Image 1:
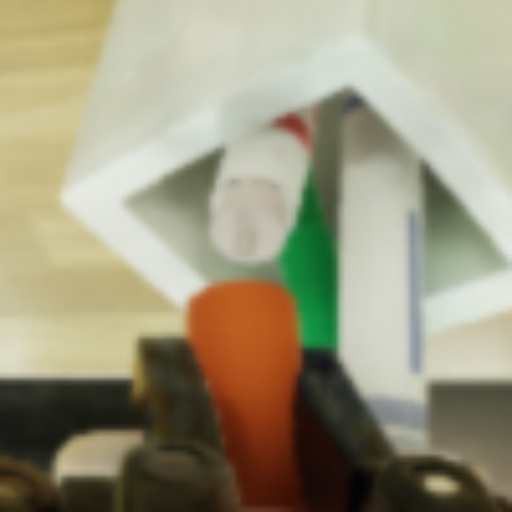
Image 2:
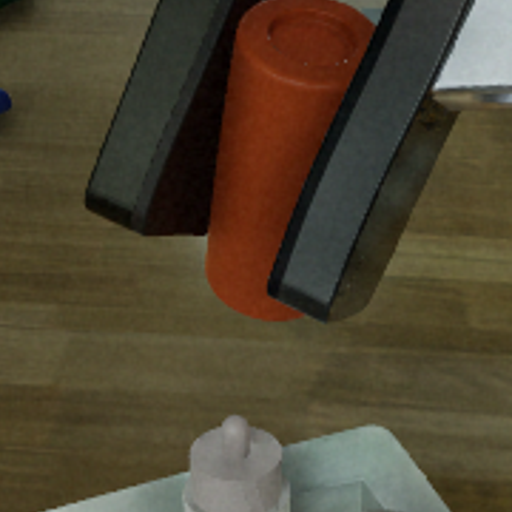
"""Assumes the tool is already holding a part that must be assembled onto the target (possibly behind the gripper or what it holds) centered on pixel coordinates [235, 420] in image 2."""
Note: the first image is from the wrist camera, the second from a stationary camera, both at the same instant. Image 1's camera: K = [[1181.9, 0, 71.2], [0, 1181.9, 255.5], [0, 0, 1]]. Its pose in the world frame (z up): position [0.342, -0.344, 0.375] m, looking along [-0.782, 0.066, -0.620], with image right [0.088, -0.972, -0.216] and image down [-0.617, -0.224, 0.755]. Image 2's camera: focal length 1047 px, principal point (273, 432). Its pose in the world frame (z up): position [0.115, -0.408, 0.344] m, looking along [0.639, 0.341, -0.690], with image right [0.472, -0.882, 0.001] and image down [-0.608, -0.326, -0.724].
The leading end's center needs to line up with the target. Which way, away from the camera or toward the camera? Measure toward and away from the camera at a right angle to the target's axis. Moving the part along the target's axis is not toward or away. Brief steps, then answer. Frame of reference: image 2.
Image 2: leading end at (270, 272), target at (235, 420)
Image 1: leading end at (240, 306), target at (242, 258)
Let g be the gap along the axis, d the offset away from image 2's camera, and s the offset to the right in image 2
s ≈ 4.6 mm
In image 2 it looks 17.8 mm out along the axis: 0.73 g + 0.68 d - 0.02 s = 17.8
In image 1 it looks 6.9 mm out along the axis: 0.77 g - 0.59 d - 0.26 s = 6.9
Solving: g = 16.8 mm, d = 8.2 mm
Final answer: Toward
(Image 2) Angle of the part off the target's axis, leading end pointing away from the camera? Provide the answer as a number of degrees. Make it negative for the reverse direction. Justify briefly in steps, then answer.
If it were straight, the part would be seen about 55° from end-on
It's seen about 44° from end-on
Its back end leans 55 - 44 = 11° toward the camera, so its leading end points away from the camera
Final answer: 11
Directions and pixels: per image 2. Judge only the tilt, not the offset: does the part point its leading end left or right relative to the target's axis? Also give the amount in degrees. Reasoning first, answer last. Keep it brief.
Leading end at (270, 272)
30 mm back along its center line: (308, 61)
If it were straight, that would be at (269, 27)
The difference has a component of 36.9 px right
At about 10.02 px/mm, that's 36.9 / 10.02 = 3.7 mm
Its back end leans asin(3.7 / 30) = 7° that way, so its leading end points left
Final answer: Left, 7°
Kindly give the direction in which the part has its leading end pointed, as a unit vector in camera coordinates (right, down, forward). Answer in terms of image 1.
[0.02, -0.85, 0.52]
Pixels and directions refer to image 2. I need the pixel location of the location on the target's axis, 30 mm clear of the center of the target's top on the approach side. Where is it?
(228, 214)
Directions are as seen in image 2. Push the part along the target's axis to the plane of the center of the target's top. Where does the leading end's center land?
(270, 377)
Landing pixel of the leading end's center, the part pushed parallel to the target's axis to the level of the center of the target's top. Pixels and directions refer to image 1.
(254, 220)
